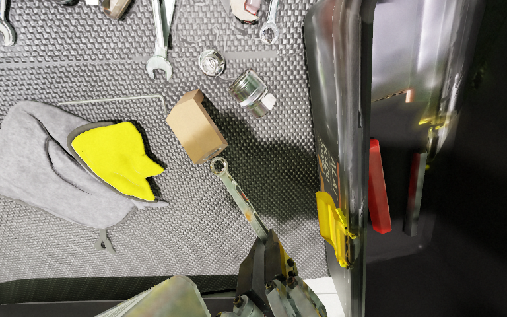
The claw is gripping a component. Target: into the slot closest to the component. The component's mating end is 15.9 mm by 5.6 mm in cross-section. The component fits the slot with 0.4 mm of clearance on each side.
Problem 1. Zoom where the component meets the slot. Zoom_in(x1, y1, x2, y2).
zoom_in(170, 130, 270, 230)
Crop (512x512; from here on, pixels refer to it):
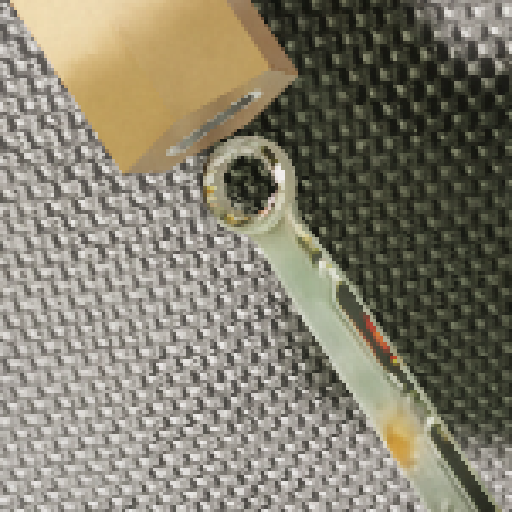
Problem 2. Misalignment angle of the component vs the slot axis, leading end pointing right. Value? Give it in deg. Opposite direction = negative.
1
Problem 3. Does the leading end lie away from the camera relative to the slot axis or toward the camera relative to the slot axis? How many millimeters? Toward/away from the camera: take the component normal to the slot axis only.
Unclear from this view: somewhere between 3.0 mm toward and 9.0 mm away. I'd look again from closer, or from another side.
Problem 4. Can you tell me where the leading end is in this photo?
(223, 144)
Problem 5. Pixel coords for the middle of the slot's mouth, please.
(214, 123)
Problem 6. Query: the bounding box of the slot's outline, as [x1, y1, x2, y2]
[171, 93, 256, 151]
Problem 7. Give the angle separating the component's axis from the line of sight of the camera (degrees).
77°
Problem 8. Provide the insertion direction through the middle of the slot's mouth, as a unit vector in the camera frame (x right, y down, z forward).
[-0.56, -0.82, 0.09]
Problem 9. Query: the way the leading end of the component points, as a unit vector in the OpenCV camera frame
[-0.54, -0.83, 0.12]
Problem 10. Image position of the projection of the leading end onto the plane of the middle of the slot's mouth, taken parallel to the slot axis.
(212, 127)
